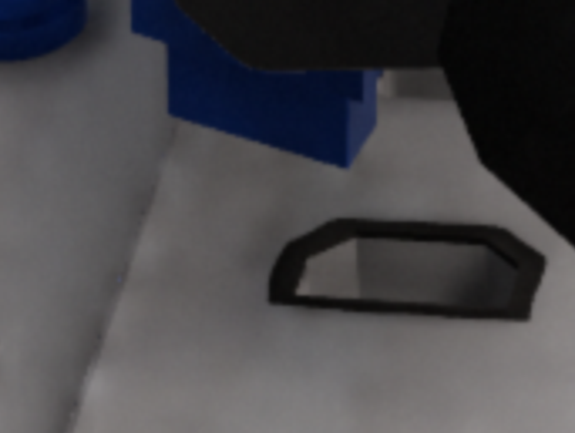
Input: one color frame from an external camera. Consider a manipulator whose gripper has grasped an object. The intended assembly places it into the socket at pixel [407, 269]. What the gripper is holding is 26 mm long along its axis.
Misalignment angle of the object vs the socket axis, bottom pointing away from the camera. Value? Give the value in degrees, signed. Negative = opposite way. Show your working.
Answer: If it were straight, the object would be seen about 56° from end-on
It's seen about 48° from end-on
Its tail end leans 56 - 48 = 8° closer to the camera, so its bottom points farther from the camera
Answer: 8
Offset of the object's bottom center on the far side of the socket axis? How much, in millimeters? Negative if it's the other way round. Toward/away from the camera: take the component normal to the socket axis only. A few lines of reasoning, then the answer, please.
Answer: Bottom at (276, 112), socket at (407, 269)
Gap along the axis ≈ 15.0 mm
Pushed straight in, it lands at (287, 256)
Its miss has a component of 20.2 px farther from the camera
Scale that way ≈ 6.82 px/mm
Offset = 20.2 / 6.82 = 3.0 mm
Answer: 3.0
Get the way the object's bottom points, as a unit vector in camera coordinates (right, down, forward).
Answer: [-0.01, 0.69, 0.72]
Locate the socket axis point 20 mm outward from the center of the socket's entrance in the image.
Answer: (395, 73)
